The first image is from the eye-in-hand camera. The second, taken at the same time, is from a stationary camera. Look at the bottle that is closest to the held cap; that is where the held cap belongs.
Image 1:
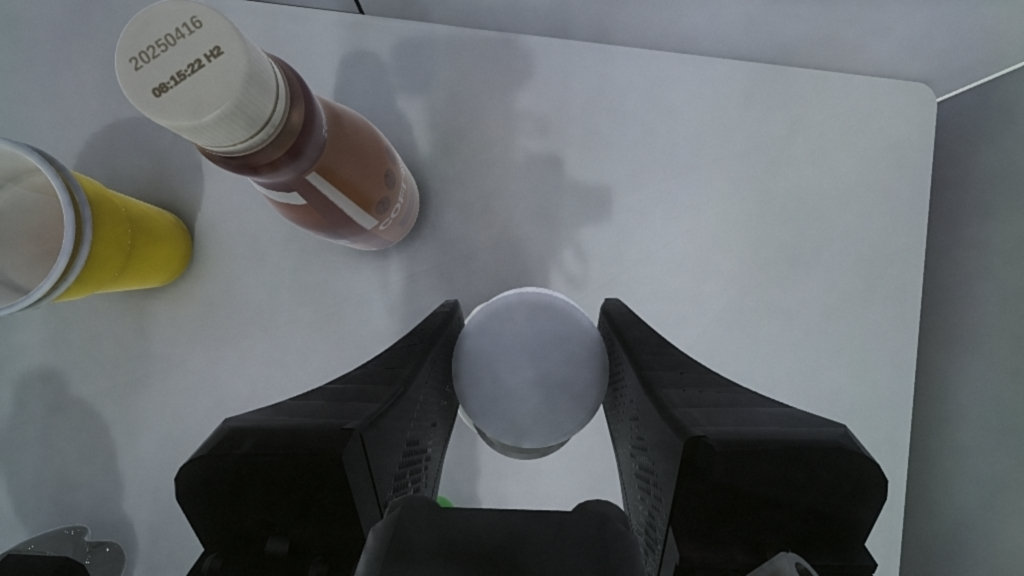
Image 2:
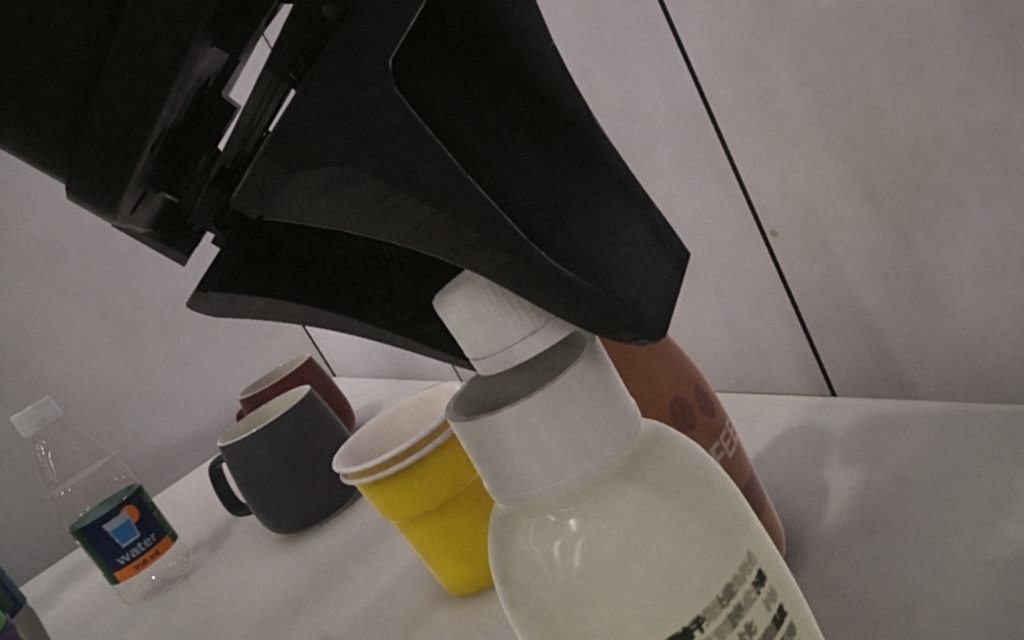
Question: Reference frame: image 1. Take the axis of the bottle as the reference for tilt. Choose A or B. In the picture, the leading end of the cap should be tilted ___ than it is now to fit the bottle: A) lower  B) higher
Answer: A
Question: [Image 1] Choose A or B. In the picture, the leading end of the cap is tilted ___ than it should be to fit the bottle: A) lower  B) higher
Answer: B
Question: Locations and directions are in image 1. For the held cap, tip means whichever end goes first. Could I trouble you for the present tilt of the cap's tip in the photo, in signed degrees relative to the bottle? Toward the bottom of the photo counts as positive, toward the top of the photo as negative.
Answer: -3°
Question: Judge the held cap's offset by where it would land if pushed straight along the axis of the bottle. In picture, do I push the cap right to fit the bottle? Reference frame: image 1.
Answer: No
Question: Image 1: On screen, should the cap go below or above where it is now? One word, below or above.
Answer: below
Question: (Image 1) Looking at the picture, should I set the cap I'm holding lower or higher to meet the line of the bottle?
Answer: lower
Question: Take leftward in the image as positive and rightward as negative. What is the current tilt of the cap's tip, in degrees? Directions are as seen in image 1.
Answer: -6°
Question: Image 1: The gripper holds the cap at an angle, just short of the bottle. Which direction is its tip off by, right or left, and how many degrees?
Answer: Right, 6 degrees
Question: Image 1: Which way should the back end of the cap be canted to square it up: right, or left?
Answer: It should be canted right.
